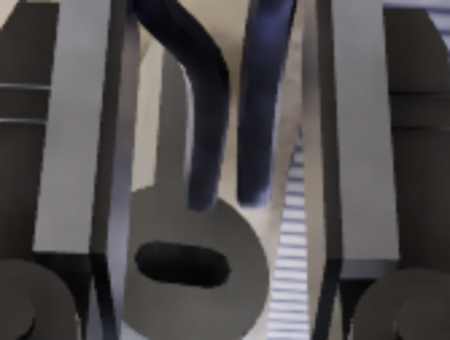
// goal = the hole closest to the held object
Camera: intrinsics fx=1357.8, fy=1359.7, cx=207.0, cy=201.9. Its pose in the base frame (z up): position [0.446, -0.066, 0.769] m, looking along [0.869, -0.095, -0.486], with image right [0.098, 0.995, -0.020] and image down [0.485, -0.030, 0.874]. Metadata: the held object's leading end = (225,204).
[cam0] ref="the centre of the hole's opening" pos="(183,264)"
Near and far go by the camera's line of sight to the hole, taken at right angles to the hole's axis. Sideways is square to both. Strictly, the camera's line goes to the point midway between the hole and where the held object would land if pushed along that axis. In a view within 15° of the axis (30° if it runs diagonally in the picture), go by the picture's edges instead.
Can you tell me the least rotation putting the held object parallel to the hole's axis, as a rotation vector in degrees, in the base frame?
[0, -1, -15]
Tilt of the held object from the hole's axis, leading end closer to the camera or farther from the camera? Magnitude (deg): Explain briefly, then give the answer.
Leading end at (225,204)
30 mm back along its center line: (239,83)
If it were straight, that would be at (305,89)
The difference has a component of 27.3 px closer to the camera
At about 6.61 px/mm, that's 27.3 / 6.61 = 4.1 mm
Its tail end leans asin(4.1 / 30) = 8° that way, so its leading end points farther from the camera
So: Farther, 8°
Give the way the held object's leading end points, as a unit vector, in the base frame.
[0.99, -0.14, -0.01]
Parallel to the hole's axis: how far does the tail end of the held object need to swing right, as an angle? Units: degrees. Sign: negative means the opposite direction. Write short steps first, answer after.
Leading end at (225,204)
30 mm back along its center line: (239,83)
If it were straight, that would be at (305,89)
The difference has a component of 57.5 px left
At about 8.46 px/mm, that's 57.5 / 8.46 = 6.8 mm
Its tail end leans asin(6.8 / 30) = 13° that way, so its leading end points right
So: +13
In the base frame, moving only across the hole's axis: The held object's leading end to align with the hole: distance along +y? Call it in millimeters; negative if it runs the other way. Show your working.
Move right ≈ -0.1 mm, along [0.35, 0.80, 0.49]
Move farther from the camera ≈ -3.8 mm, along [0.19, 0.45, -0.87]
y: -0.1 × 0.8 + -3.8 × 0.45 = -1.8 mm
So: -1.8
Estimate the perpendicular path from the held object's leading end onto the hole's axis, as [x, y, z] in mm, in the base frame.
[-0.8, -1.8, 3.3]
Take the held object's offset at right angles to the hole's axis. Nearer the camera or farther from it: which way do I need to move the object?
Nearer the camera.
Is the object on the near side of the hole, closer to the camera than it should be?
No
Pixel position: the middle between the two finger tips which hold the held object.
(220,53)
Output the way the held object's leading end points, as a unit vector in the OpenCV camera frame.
[-0.04, 0.48, 0.88]
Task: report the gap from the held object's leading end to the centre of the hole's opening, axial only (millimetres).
13.4 mm
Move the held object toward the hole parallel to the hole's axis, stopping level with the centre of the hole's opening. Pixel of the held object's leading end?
(196,246)
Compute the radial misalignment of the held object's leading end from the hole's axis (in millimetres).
3.8 mm
